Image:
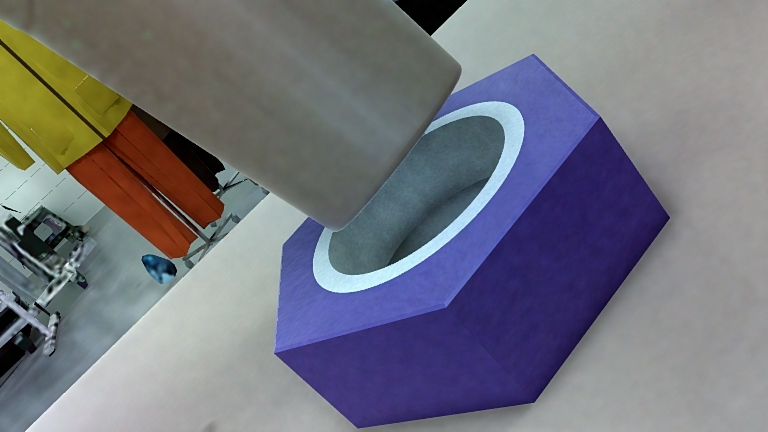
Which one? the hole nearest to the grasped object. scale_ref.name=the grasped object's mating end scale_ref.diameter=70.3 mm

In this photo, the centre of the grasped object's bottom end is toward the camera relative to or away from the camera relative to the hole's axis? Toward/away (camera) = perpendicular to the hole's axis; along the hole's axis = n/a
away

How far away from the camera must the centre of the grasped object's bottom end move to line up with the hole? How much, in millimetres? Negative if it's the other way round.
-3

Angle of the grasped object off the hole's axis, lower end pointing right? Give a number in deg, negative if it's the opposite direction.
11

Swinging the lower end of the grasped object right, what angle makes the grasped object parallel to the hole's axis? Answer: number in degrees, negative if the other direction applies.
-11

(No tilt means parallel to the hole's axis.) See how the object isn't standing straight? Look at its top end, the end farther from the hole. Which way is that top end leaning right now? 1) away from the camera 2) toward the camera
1

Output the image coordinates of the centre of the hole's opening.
(412, 191)

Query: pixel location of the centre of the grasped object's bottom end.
(399, 151)

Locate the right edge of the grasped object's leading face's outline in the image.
(463, 69)

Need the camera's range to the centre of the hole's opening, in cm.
24.1 cm

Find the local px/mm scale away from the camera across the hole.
1.2

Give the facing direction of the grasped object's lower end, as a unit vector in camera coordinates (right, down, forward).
[0.79, 0.60, 0.12]

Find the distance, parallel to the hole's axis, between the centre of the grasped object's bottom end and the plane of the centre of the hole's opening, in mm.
12 mm

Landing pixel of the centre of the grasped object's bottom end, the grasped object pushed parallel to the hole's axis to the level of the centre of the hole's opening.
(421, 178)
